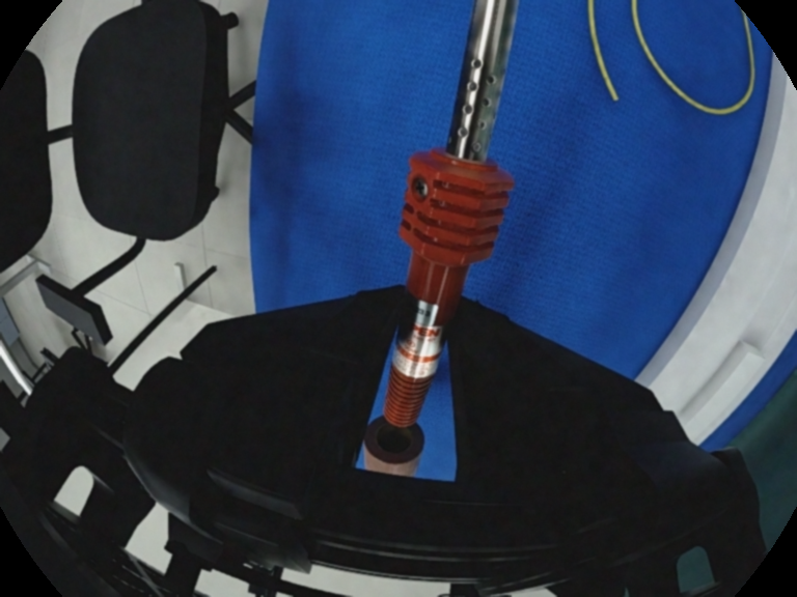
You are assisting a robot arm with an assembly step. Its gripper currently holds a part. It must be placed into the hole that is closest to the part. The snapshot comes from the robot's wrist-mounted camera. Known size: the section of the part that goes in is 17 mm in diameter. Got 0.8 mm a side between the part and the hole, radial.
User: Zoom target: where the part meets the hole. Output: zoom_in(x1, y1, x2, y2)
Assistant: zoom_in(280, 290, 480, 490)
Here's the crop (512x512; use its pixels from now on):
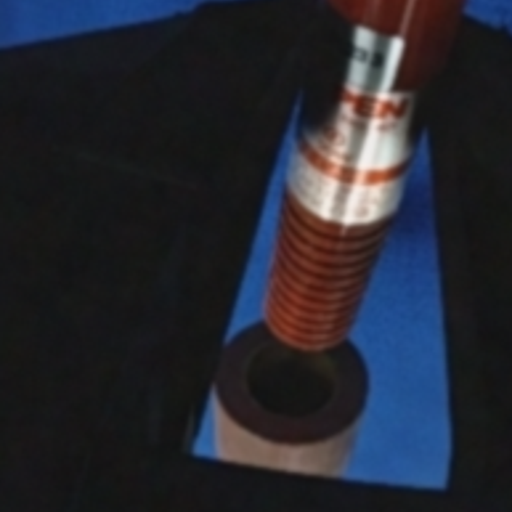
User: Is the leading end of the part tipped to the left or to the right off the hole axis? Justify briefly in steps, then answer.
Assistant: Leading end at (309, 311)
50 mm back along its center line: (359, 124)
If it were straight, that would be at (334, 100)
The difference has a component of 27.3 px to the right
At about 7.27 px/mm, that's 27.3 / 7.27 = 3.8 mm
Its back end leans asin(3.8 / 50) = 4° that way, so its leading end points to the left
Final answer: Left
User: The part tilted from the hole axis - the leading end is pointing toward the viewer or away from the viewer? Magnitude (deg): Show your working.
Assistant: If it were straight, the part would be seen about 36° from end-on
It's seen about 31° from end-on
Its back end leans 36 - 31 = 5° toward the viewer, so its leading end points away from the viewer
Final answer: Away, 5°
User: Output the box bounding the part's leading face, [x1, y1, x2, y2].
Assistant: [263, 273, 354, 351]
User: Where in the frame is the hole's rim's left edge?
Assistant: (246, 371)
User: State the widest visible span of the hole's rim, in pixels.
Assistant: 90 px
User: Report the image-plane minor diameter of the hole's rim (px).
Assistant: 75 px
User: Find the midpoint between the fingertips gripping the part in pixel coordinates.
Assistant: (380, 6)
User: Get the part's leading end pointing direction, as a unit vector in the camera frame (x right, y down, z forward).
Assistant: [-0.13, 0.77, 0.62]
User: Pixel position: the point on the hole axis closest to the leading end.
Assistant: (298, 310)
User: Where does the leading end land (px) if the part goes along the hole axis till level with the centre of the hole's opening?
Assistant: (300, 378)
